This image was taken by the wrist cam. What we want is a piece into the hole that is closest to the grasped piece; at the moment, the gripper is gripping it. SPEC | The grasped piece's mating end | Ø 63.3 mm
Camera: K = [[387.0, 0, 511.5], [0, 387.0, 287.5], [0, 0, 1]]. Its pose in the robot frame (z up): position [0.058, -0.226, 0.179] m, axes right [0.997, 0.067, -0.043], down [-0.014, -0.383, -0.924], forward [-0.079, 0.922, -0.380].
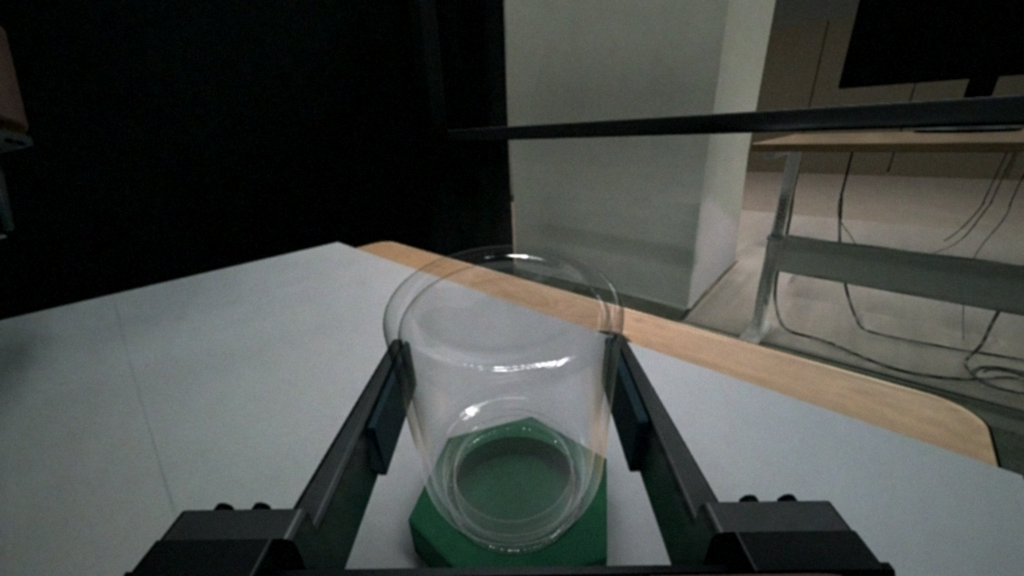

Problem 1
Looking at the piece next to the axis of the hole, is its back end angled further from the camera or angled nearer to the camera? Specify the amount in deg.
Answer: nearer, 9.4°

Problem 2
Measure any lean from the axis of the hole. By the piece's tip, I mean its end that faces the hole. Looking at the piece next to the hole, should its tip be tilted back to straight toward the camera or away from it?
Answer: Its tip should be tilted back toward the camera.

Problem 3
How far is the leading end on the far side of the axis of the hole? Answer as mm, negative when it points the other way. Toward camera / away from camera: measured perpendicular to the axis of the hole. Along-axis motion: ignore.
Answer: -4.9

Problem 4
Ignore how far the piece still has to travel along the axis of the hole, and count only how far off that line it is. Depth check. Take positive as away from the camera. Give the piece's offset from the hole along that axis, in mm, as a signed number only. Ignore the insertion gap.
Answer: -4.9

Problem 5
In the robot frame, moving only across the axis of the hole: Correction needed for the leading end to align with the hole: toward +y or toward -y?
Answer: +y

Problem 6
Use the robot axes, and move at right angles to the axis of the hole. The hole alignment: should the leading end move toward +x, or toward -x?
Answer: -x

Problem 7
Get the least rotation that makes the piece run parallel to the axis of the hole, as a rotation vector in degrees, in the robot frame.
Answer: [-9, -1, 0]

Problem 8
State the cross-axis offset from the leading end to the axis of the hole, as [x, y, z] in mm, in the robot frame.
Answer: [-0.7, 4.9, 0.0]
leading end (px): [514, 481]
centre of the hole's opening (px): [514, 486]
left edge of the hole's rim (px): [446, 490]
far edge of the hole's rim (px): [511, 436]
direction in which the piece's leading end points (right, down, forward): [0.04, 0.85, 0.53]
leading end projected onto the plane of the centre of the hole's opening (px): [515, 495]
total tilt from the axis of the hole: 9.4°
